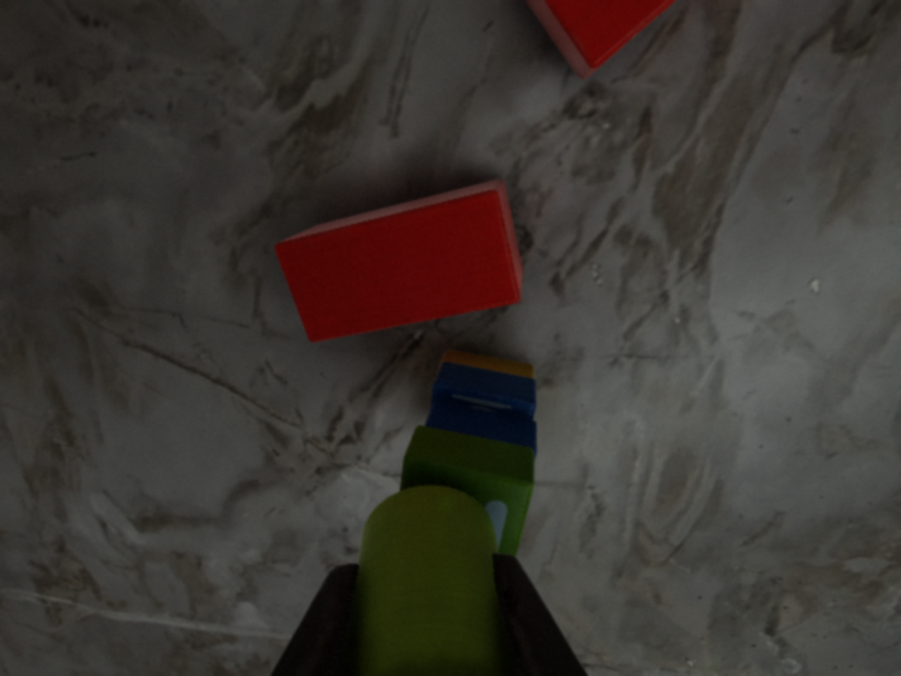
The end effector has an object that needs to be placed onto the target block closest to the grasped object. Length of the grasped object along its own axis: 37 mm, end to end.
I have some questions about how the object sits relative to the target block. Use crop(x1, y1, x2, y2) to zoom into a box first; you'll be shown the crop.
crop(210, 306, 580, 676)
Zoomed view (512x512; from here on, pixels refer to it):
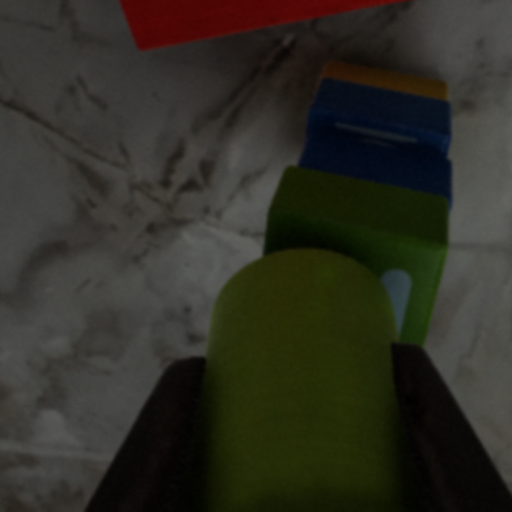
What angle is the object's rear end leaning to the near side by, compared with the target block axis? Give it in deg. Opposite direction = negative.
3
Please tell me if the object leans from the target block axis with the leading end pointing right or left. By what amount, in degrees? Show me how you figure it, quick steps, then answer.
Leading end at [302, 319]
20 mm back along its center line: [304, 433]
If it were straight, that would be at [273, 432]
The difference has a component of 30.6 px right
At about 7.72 px/mm, that's 30.6 / 7.72 = 4.0 mm
Its rear end leans asin(4.0 / 20) = 12° that way, so its leading end points left
Answer: left, 12°
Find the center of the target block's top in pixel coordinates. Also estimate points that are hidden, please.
[344, 299]
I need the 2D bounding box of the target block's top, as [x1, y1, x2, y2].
[252, 209, 449, 382]
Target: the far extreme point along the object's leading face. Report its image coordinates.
[289, 386]
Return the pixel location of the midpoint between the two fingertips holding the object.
[304, 376]
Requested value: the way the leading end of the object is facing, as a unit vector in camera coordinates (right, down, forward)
[-0.05, -0.37, 0.93]
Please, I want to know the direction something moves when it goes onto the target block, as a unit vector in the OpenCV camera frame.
[0.15, -0.38, 0.91]
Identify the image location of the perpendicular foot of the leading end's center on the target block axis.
[340, 323]
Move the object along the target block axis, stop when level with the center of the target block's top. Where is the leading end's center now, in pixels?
[309, 295]
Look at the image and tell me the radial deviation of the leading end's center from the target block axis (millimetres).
5.9 mm
